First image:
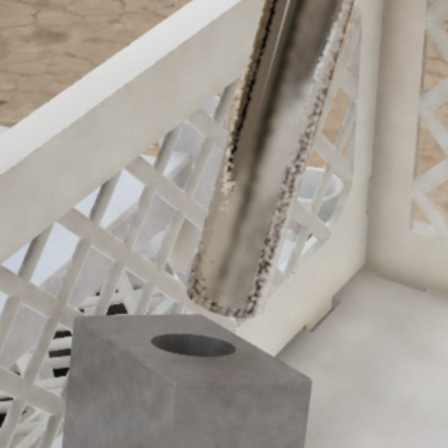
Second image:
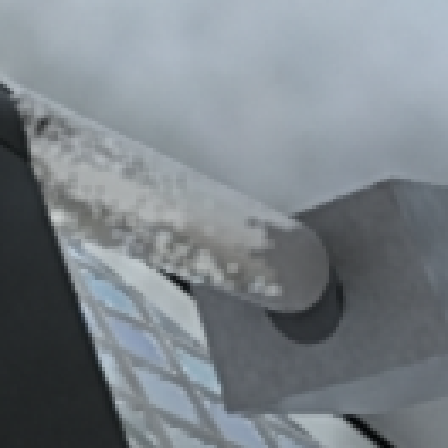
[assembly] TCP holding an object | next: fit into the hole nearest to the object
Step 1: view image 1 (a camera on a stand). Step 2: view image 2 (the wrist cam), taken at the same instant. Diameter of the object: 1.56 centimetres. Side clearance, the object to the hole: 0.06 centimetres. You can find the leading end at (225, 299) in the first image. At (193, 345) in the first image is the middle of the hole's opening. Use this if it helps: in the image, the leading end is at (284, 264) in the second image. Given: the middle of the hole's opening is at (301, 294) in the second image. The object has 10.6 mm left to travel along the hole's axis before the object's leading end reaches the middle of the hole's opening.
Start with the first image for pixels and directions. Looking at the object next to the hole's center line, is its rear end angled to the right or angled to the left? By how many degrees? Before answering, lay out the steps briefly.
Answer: Leading end at (225, 299)
50 mm back along its center line: (293, 59)
If it were straight, that would be at (253, 41)
The difference has a component of 40.4 px to the right
At about 5.39 px/mm, that's 40.4 / 5.39 = 7.5 mm
Its rear end leans asin(7.5 / 50) = 9° that way, so its leading end points to the left
=> 9 degrees right
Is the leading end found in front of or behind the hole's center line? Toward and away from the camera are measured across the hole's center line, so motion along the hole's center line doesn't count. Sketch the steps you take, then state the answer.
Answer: The first image: leading end at (225, 299), hole at (193, 345)
The second image: leading end at (284, 264), hole at (301, 294)
Let g be the gap along the axis, d the offset away from the first image's camera, and s the offset to the right in the first image
s ≈ 5.2 mm
In the first image it looks 9.4 mm out along the axis: 0.97 g + 0.25 d = 9.4
In the second image it looks 2.5 mm out along the axis: 0.55 g + 0.82 d - 0.13 s = 2.5
Solving: g = 10.5 mm, d = -3.2 mm
=> in front
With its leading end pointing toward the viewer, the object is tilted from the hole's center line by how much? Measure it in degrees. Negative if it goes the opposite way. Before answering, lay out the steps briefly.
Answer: If it were straight, the object would be seen about 77° from end-on
It's seen about 66° from end-on
Its rear end leans 77 - 66 = 11° toward the viewer, so its leading end points away from the viewer
=> -11
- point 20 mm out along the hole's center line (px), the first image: (204, 245)
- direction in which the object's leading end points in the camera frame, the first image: [-0.27, 0.88, 0.38]
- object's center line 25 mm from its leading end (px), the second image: (221, 237)
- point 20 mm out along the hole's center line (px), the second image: (231, 288)
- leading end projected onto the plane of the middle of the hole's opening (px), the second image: (319, 268)
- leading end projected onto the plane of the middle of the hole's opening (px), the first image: (219, 352)
